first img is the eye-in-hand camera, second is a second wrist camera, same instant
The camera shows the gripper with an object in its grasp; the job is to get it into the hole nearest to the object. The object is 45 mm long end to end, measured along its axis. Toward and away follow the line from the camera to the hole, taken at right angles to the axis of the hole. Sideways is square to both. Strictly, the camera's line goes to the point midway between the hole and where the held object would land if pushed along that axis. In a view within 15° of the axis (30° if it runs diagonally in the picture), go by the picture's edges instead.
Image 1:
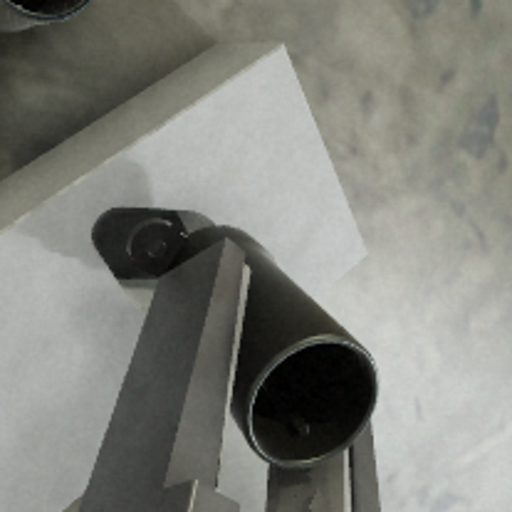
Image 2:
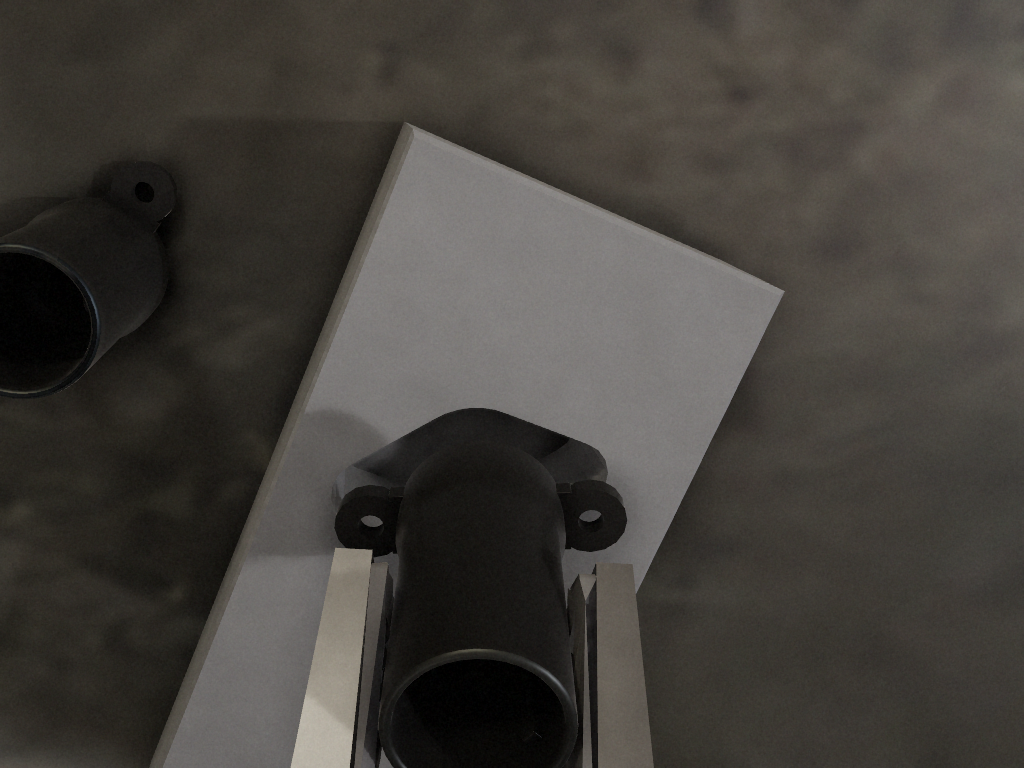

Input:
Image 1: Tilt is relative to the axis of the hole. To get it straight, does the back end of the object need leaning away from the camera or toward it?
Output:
Away from the camera
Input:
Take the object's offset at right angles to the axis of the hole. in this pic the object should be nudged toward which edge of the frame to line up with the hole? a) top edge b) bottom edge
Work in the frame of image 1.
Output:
b
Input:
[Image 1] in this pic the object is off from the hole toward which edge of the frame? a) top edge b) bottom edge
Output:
a
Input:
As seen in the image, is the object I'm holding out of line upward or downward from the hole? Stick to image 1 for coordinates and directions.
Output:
upward
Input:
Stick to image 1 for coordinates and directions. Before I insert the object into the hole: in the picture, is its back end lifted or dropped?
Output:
Dropped
